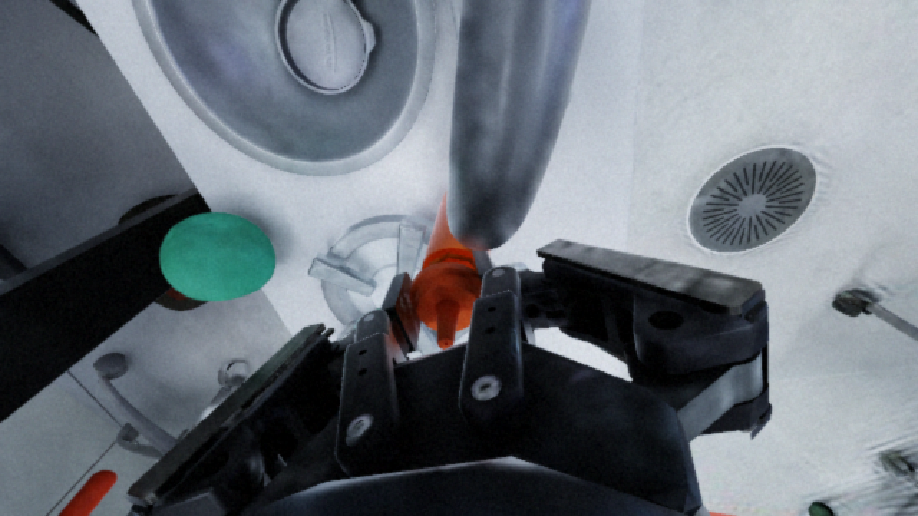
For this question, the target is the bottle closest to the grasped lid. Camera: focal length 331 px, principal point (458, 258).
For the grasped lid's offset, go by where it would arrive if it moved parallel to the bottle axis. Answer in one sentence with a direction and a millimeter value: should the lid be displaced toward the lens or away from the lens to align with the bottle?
It should be displaced 3 mm away from the lens.
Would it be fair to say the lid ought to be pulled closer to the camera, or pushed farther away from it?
pushed
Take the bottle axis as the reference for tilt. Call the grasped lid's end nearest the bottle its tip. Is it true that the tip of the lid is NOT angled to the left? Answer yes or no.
no
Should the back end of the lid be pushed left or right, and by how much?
Left, 5.1°
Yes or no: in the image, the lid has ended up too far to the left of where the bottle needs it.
Yes
